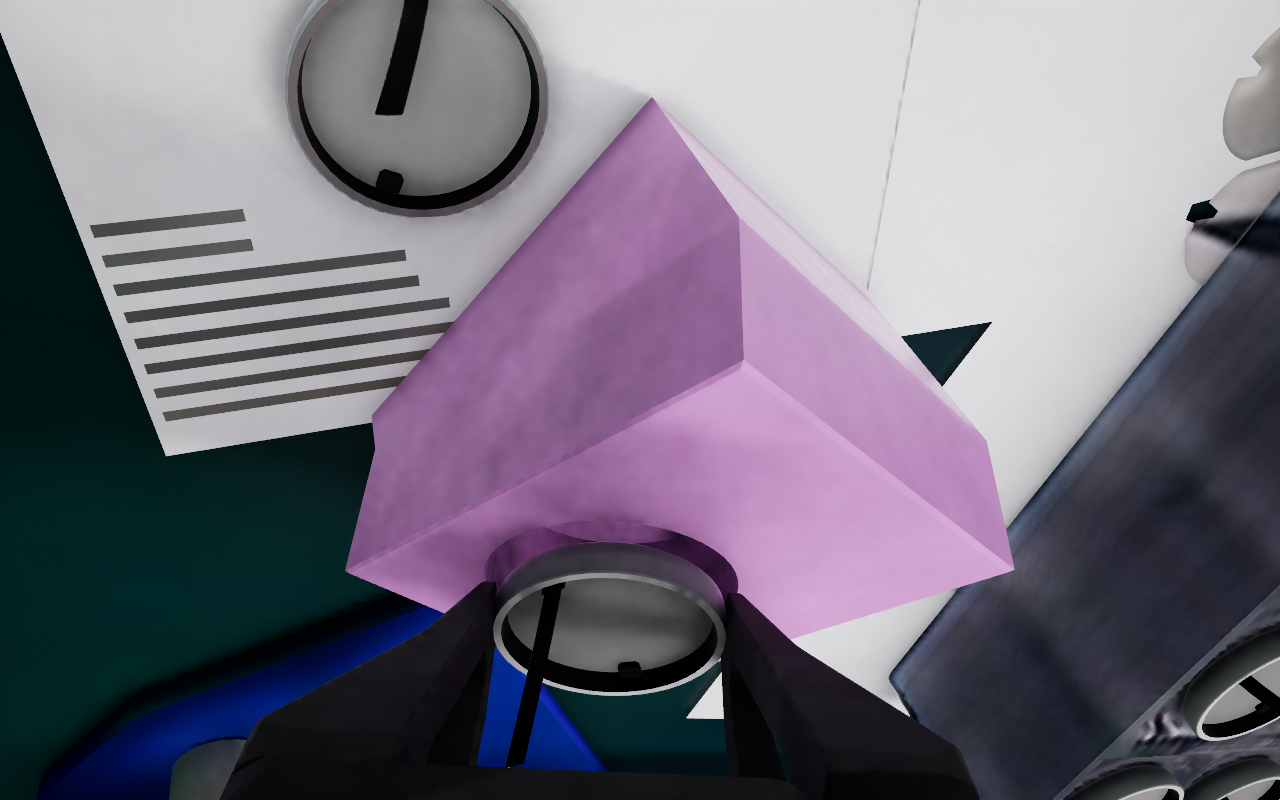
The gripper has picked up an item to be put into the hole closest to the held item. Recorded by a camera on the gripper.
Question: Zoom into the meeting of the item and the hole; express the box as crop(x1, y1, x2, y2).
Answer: crop(390, 380, 810, 800)
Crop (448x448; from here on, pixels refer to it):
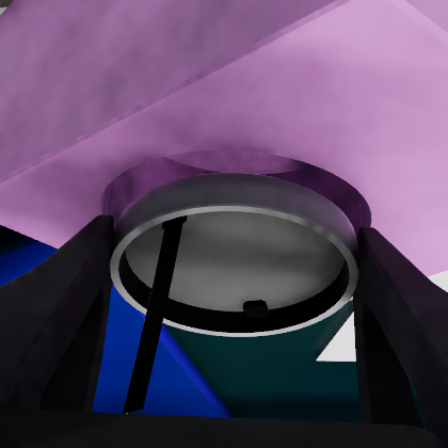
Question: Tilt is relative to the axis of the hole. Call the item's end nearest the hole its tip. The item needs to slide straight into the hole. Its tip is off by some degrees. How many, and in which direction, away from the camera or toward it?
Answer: 7 degrees, away from the camera.
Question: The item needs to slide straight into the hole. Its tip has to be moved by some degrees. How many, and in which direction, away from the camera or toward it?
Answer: 7 degrees, toward the camera.
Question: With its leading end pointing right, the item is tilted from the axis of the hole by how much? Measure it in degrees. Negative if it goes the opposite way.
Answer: -1
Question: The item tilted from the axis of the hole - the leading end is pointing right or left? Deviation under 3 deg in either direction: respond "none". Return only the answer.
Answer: none
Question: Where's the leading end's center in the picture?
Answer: [235, 236]
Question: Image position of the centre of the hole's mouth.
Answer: [235, 218]
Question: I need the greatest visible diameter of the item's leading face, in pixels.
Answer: 234
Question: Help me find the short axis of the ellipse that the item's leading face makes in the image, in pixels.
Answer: 129
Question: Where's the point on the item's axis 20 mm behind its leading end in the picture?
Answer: [231, 330]
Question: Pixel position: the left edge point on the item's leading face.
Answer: [118, 230]
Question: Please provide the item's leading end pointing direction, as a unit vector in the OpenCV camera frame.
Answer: [0.02, -0.71, 0.70]
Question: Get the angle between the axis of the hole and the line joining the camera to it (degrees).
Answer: 64
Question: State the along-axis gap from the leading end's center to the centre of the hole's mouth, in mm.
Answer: 3.7
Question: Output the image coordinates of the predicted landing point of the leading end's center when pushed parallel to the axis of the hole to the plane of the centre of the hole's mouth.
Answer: [237, 219]
